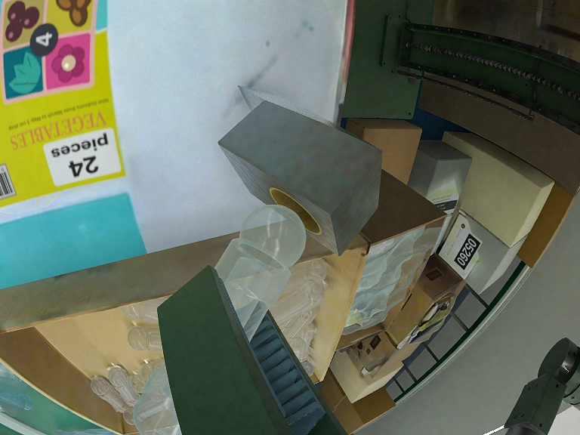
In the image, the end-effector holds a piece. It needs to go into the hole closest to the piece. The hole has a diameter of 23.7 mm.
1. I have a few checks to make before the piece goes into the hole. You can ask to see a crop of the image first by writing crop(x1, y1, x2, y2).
crop(170, 130, 350, 310)
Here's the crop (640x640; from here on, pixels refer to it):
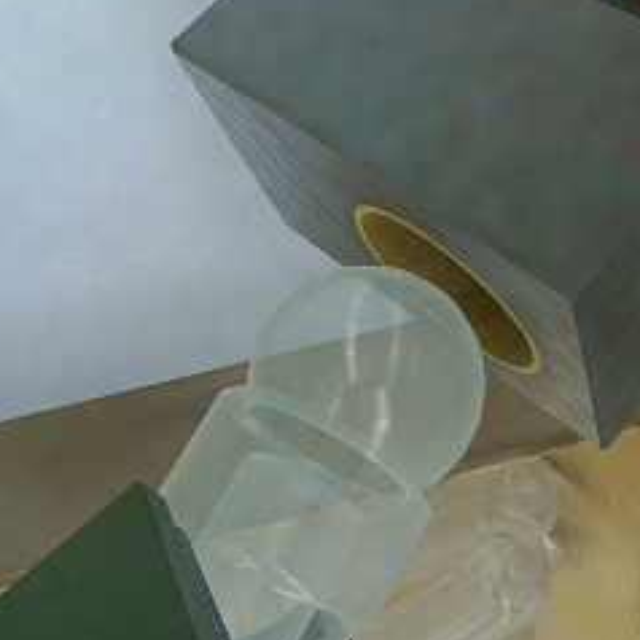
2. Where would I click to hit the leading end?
(422, 290)
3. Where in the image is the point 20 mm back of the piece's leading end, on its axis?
(324, 457)
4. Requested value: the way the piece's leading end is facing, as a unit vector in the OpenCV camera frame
[0.46, -0.80, 0.37]
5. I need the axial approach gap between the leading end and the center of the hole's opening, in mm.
2
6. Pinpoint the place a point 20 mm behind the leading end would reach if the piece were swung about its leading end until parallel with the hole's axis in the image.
(291, 437)
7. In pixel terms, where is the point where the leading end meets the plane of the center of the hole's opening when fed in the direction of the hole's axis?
(436, 274)
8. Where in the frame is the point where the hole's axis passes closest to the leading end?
(432, 307)
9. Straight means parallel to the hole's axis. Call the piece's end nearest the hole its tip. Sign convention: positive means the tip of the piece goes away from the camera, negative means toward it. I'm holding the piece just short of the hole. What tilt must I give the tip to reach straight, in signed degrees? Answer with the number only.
-10
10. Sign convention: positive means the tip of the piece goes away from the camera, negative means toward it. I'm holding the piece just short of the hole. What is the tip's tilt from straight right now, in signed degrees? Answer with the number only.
10
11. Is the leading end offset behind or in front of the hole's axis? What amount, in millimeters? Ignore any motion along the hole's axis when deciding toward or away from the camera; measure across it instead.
3 mm in front
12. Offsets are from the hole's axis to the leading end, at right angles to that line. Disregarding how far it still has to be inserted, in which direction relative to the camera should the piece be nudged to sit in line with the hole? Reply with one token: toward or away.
away
